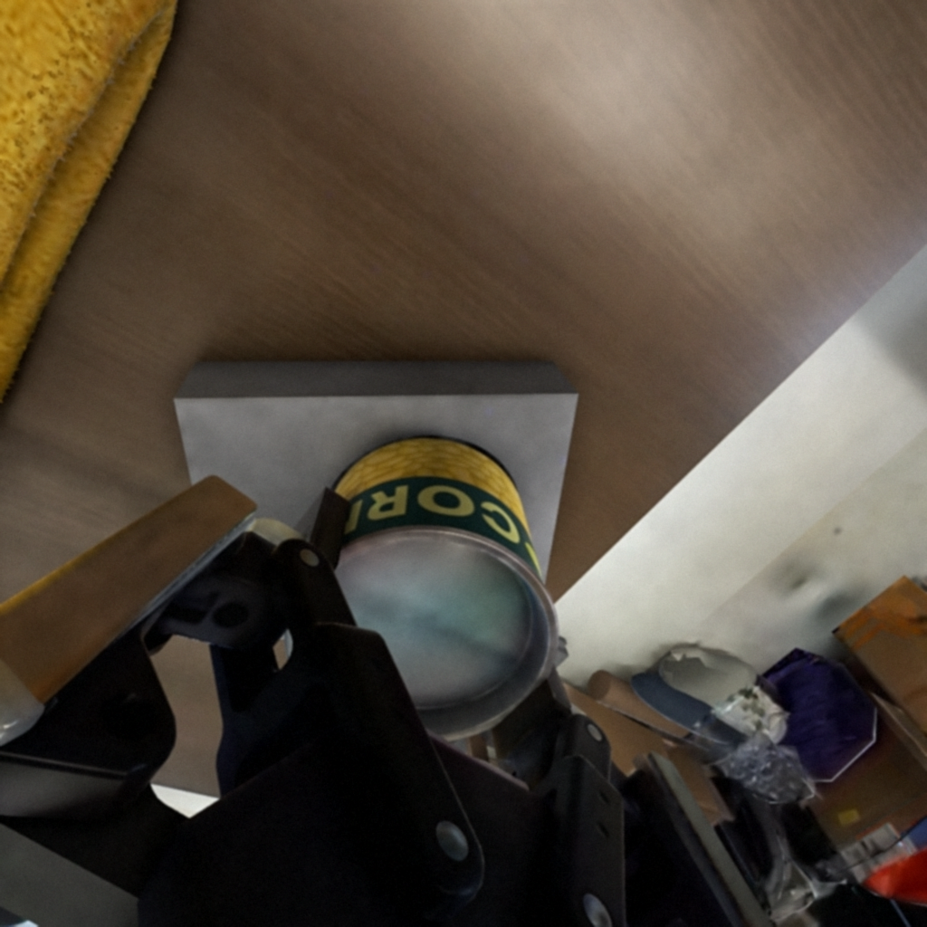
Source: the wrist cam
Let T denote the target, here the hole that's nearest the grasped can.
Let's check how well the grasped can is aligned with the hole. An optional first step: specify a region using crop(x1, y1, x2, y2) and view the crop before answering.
crop(240, 320, 650, 730)
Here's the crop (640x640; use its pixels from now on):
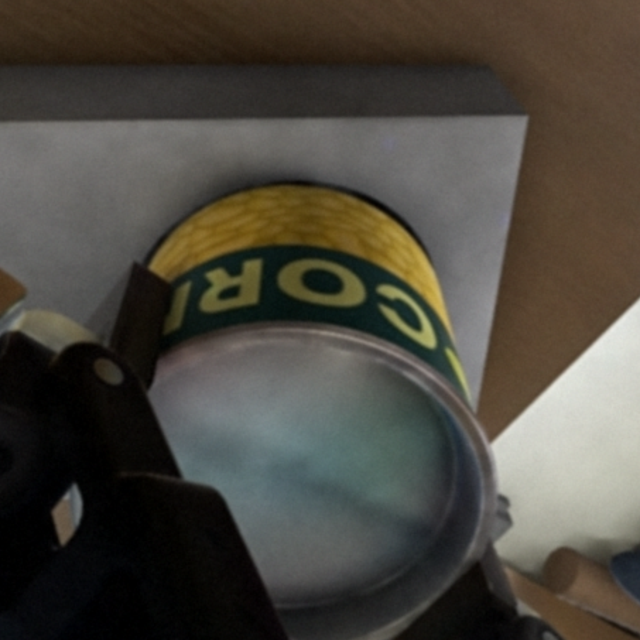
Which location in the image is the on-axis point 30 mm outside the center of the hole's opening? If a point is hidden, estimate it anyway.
(303, 411)
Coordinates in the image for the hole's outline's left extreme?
(131, 344)
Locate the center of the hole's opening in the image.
(286, 316)
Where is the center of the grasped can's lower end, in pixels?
(291, 325)
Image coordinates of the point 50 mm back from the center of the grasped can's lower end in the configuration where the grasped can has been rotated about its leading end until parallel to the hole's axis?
(324, 511)
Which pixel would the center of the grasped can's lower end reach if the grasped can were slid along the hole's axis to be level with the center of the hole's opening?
(287, 305)
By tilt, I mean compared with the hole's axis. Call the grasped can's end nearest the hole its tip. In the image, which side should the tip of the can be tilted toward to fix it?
Left
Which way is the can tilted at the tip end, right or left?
Right
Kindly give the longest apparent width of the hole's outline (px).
312 px
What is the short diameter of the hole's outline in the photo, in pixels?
247 px
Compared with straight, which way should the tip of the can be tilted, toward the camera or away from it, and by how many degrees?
Toward the camera, 8°
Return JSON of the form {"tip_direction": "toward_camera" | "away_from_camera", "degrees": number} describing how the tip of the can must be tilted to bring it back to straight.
{"tip_direction": "toward_camera", "degrees": 8}
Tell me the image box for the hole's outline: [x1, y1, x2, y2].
[127, 179, 436, 430]
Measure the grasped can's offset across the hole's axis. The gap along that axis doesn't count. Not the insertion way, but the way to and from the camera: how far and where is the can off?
2.8 mm too close to the camera
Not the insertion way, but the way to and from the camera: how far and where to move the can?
2.8 mm farther from the camera
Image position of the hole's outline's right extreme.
(437, 288)
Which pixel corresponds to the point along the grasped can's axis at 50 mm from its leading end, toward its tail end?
(286, 485)
